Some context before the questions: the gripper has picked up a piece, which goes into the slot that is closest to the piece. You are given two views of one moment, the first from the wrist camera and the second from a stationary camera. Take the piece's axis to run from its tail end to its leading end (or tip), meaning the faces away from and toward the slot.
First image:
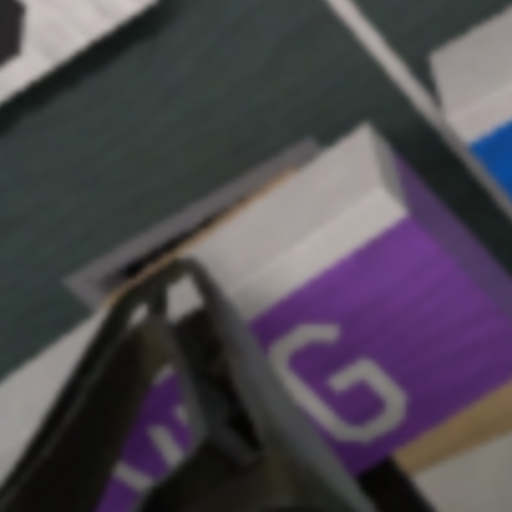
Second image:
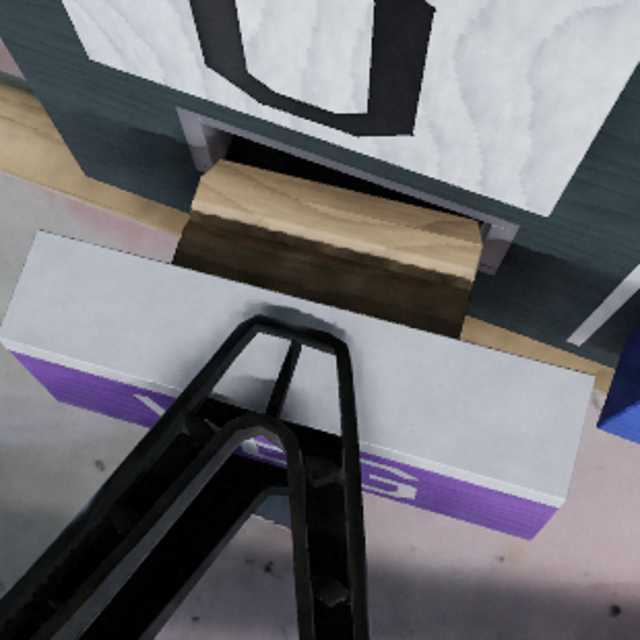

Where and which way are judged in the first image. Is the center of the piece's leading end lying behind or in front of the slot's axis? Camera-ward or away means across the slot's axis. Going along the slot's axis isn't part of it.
in front
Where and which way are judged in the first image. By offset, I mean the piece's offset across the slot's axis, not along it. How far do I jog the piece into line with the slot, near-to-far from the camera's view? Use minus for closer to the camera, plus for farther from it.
+3.3 mm
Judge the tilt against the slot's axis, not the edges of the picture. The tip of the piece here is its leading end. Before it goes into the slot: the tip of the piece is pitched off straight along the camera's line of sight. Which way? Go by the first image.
Away from the lens
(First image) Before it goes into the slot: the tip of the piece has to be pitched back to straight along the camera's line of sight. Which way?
Toward the lens
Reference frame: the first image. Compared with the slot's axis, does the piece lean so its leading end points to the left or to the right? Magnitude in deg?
left, 1 deg
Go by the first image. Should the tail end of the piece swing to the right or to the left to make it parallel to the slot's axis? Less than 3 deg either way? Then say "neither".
neither
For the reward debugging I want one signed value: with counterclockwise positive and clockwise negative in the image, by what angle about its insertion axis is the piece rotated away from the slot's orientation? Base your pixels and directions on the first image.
3°
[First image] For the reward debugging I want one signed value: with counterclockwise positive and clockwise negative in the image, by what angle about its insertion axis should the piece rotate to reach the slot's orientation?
-3°
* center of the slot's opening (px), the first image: (233, 265)
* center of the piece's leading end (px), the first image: (232, 261)
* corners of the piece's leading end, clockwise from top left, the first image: (109, 292), (293, 160), (359, 229), (175, 354)
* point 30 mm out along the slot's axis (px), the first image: (237, 413)
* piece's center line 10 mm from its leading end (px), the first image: (234, 300)
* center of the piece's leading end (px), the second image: (347, 209)
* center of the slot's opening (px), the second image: (342, 194)
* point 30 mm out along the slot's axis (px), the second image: (267, 382)
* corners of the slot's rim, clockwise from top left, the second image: (204, 124), (487, 223), (472, 260), (217, 169)
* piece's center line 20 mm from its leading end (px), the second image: (308, 336)
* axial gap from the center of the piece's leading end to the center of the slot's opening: 2.6 mm
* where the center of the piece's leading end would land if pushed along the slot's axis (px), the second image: (353, 192)
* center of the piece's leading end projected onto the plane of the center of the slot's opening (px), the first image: (231, 249)
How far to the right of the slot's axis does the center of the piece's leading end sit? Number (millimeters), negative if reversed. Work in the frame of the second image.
1.4
